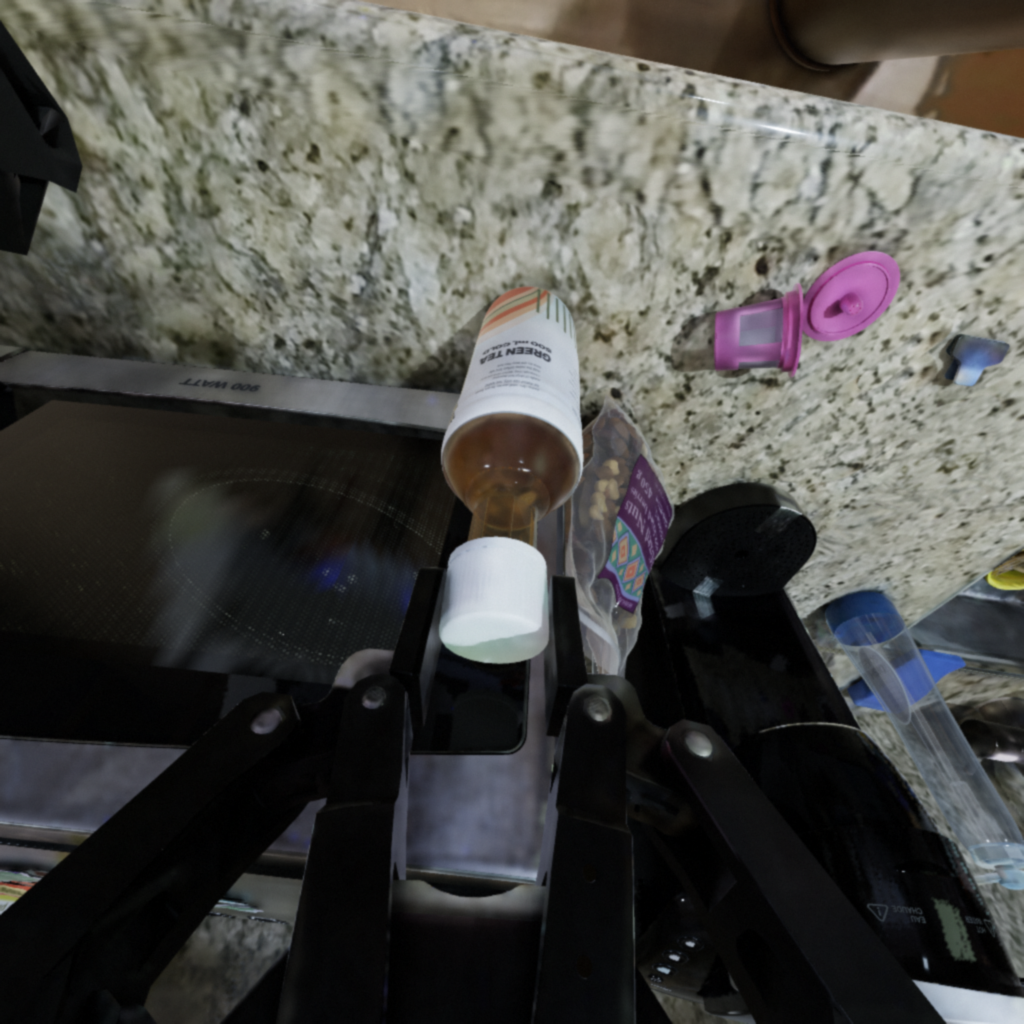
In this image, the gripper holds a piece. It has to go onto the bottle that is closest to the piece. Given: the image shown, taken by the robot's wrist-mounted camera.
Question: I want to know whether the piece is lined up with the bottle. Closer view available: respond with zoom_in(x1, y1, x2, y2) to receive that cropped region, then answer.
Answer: zoom_in(340, 420, 610, 690)
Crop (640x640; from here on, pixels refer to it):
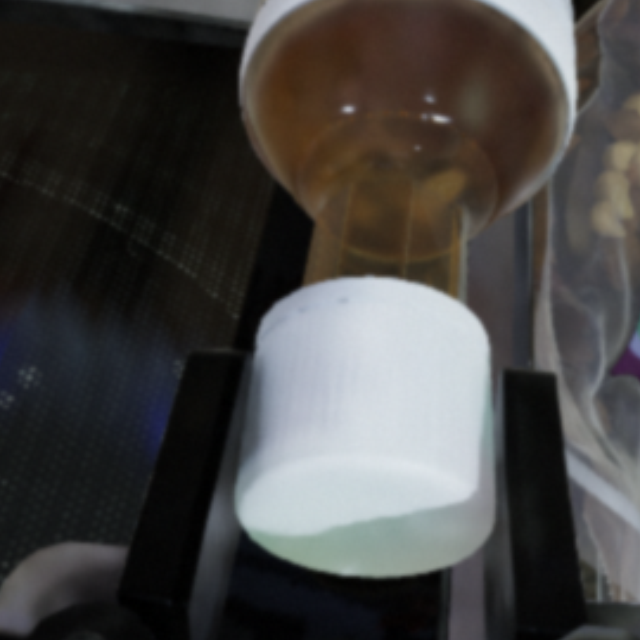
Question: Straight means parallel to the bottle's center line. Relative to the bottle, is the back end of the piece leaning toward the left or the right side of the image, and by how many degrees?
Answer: Toward the right side, 2 degrees
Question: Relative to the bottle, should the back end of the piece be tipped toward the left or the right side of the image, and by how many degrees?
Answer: Toward the left side, 2 degrees
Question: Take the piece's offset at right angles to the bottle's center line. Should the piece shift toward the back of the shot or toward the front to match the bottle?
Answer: Toward the back
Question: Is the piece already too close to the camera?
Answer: Yes
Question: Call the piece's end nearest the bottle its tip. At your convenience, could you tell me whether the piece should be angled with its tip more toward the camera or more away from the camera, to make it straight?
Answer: Away
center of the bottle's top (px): x=381, y=331
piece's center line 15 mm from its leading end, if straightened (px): x=360, y=446
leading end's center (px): x=372, y=348
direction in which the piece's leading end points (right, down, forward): [0.05, -0.75, 0.66]
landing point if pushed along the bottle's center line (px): x=384, y=258
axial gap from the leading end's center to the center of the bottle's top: 16 mm
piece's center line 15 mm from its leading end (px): x=363, y=452
